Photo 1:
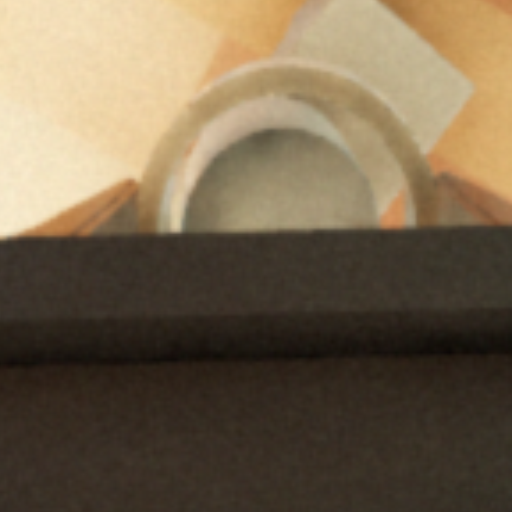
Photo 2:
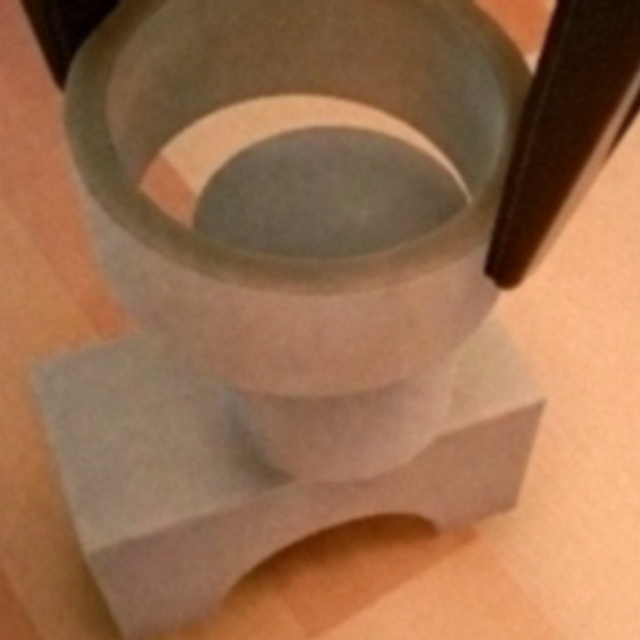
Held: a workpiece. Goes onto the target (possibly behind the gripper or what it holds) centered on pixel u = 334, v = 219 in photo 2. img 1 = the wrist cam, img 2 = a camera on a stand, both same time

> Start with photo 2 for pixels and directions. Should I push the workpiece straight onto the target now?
Not yet. Tilt the workpiece's back end 2 deg to the left and 5 deg further from the camera, pivoting on its leading end. Move the workpiece 2.7 mm to the right and 3.6 mm further from the camera. Then guide it straight on.
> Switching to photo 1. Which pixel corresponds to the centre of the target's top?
(281, 235)
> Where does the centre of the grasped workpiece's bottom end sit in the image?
(287, 207)
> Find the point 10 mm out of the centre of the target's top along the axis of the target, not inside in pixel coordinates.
(286, 256)
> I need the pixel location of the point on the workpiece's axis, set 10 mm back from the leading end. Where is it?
(287, 223)
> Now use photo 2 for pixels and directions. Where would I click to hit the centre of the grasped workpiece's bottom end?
(307, 220)
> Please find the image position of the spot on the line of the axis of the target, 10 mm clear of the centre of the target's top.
(333, 140)
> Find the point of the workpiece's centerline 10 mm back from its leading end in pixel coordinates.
(308, 144)
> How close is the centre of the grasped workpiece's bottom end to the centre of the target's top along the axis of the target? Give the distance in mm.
3.4 mm
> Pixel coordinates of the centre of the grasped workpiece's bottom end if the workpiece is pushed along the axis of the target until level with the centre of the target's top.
(308, 245)
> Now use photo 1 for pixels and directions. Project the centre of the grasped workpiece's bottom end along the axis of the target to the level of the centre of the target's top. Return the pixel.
(286, 201)
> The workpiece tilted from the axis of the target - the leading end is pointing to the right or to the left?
right
